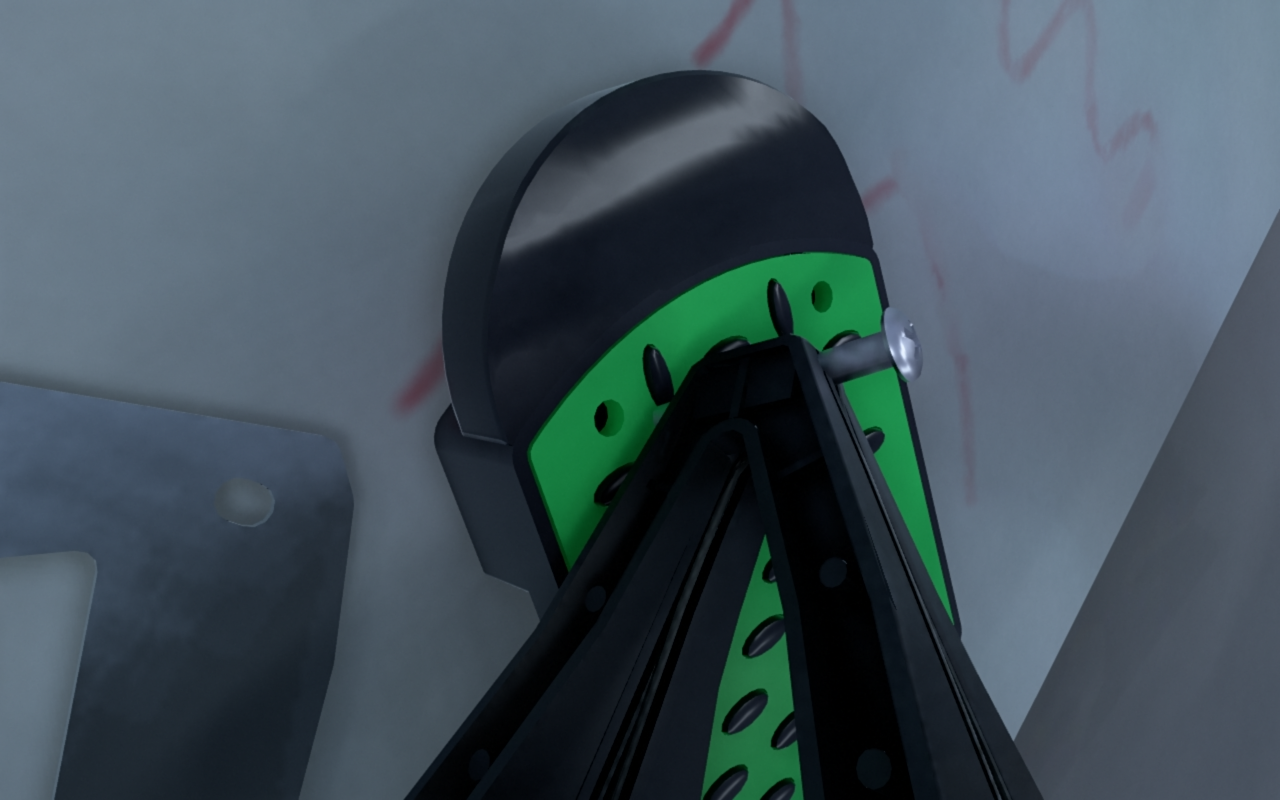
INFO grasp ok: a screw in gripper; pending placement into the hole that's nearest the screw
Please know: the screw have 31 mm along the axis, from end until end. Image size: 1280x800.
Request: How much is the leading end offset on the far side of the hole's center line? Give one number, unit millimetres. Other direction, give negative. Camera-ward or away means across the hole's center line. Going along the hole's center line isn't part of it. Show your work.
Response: Leading end at [662, 422], hole at [609, 418]
Gap along the axis ≈ 2.6 mm
Pushed straight in, it lands at [648, 420]
Its miss has a component of 38.7 px away from the camera
Scale that way ≈ 6.75 px/mm
Offset = 38.7 / 6.75 = 5.7 mm
Final answer: 5.7
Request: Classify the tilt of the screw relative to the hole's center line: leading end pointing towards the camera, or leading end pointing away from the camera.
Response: towards
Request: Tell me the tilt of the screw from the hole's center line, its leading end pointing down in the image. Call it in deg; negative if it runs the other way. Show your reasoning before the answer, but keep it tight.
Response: Leading end at [662, 422]
30 mm back along its center line: [905, 343]
If it were straight, that would be at [866, 450]
The difference has a component of 116.8 px up in the image
At about 10.29 px/mm, that's 116.8 / 10.29 = 11.4 mm
Its tail end leans asin(11.4 / 30) = 22° that way, so its leading end points down in the image
Final answer: 22
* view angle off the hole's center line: 37°
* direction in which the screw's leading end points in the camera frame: [-0.81, 0.28, 0.52]
